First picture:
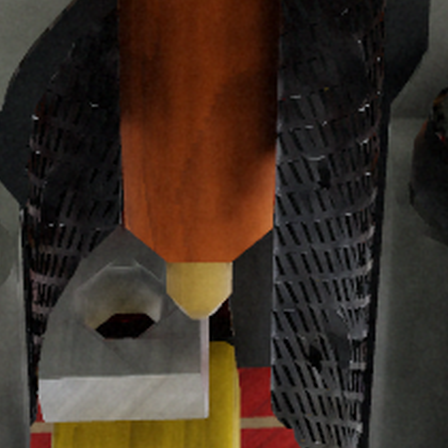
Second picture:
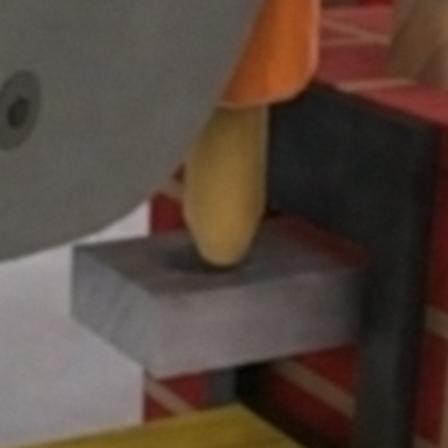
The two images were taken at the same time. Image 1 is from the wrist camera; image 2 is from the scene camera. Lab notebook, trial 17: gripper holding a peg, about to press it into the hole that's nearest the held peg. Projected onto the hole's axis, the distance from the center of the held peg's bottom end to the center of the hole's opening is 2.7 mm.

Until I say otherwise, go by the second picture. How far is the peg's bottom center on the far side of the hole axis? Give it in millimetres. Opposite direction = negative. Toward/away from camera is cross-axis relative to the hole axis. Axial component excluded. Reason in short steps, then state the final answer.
The second picture: bottom at (223, 257), hole at (203, 257)
The first picture: bottom at (198, 306), hole at (121, 302)
Let g be the gap along the axis, d the offset away from the second picture's camera, and s the offset to the right in the second picture
s ≈ 1.6 mm
In the second picture it looks 0.1 mm out along the axis: 0.95 g + 0.31 d = 0.1
In the first picture it looks 7.2 mm across the axis (right is positive): -0.74 d + 0.67 s = 7.2
Solving: g = 2.8 mm, d = -8.3 mm
Answer: -8.3
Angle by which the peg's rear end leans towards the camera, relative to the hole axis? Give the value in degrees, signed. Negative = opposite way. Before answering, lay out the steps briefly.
If it were straight, the peg would be seen about 72° from end-on
It's seen about 66° from end-on
Its rear end leans 72 - 66 = 6° closer to the camera, so its bottom points farther from the camera
Answer: +6
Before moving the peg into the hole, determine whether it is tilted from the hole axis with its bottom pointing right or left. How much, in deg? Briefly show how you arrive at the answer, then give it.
Bottom at (223, 257)
10 mm back along its center line: (225, 142)
If it were straight, that would be at (228, 138)
The difference has a component of 2.9 px left
At about 12.62 px/mm, that's 2.9 / 12.62 = 0.2 mm
Its rear end leans asin(0.2 / 10) = 1° that way, so its bottom points right
Answer: right, 1°
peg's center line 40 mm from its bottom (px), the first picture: (198, 20)
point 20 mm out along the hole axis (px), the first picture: (96, 161)
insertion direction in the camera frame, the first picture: [0.14, 0.75, 0.64]
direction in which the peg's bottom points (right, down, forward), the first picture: [0.06, 0.70, 0.71]
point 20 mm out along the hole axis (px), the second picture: (213, 28)
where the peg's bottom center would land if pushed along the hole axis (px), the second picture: (221, 289)
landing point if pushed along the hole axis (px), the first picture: (201, 324)
